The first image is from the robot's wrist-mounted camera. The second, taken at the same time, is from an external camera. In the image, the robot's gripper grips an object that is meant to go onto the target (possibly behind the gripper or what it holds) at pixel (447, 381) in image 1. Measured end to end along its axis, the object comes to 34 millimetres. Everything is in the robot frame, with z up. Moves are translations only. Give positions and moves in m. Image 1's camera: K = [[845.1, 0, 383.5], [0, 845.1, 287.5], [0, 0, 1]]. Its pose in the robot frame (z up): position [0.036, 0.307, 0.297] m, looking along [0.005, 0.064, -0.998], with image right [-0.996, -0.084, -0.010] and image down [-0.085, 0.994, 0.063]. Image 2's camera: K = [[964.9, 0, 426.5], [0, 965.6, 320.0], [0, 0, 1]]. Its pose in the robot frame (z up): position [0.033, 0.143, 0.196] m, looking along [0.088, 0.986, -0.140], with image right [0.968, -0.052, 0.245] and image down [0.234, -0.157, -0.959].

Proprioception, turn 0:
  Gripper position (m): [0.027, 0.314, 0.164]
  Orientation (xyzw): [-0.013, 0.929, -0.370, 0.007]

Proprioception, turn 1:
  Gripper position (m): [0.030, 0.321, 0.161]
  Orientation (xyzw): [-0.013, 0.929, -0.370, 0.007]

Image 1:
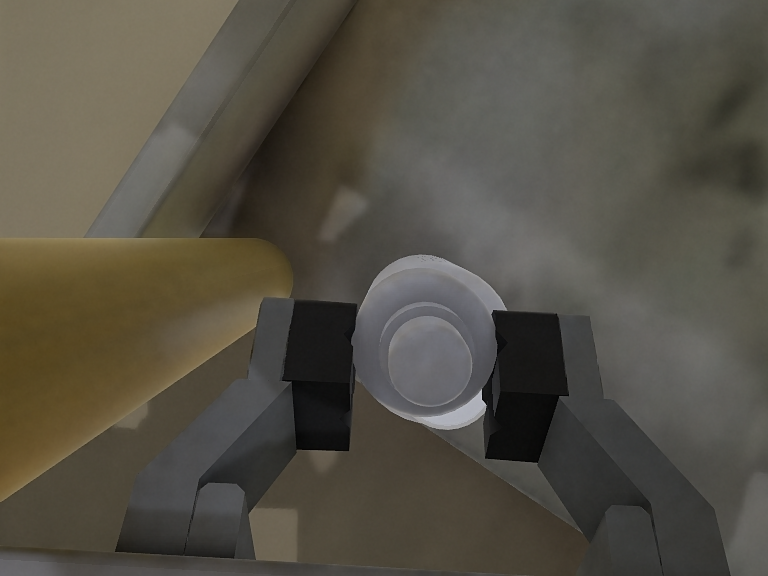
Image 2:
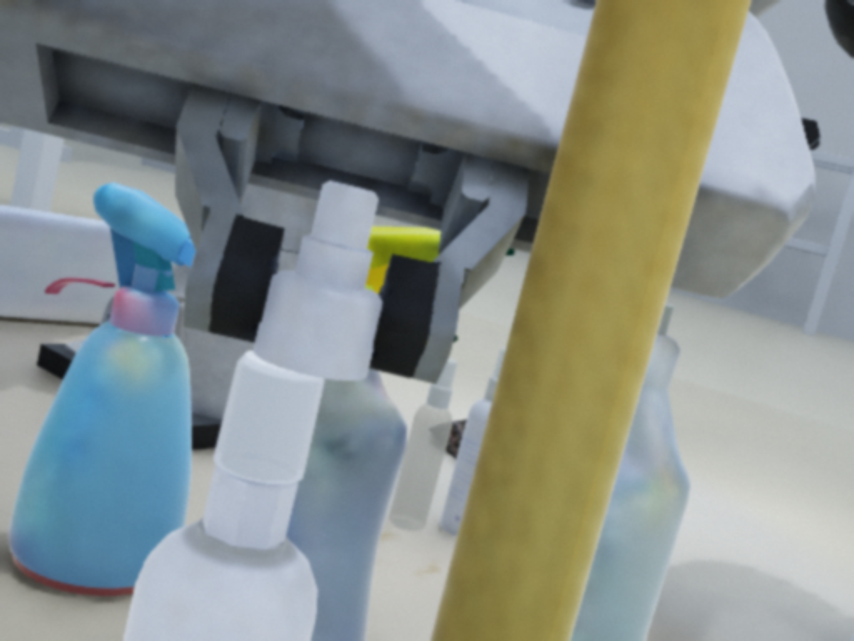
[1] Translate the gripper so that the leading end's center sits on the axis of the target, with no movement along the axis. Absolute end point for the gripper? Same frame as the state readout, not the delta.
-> [0.025, 0.329, 0.161]

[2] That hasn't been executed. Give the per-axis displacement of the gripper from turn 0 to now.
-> [0.003, 0.007, -0.003]
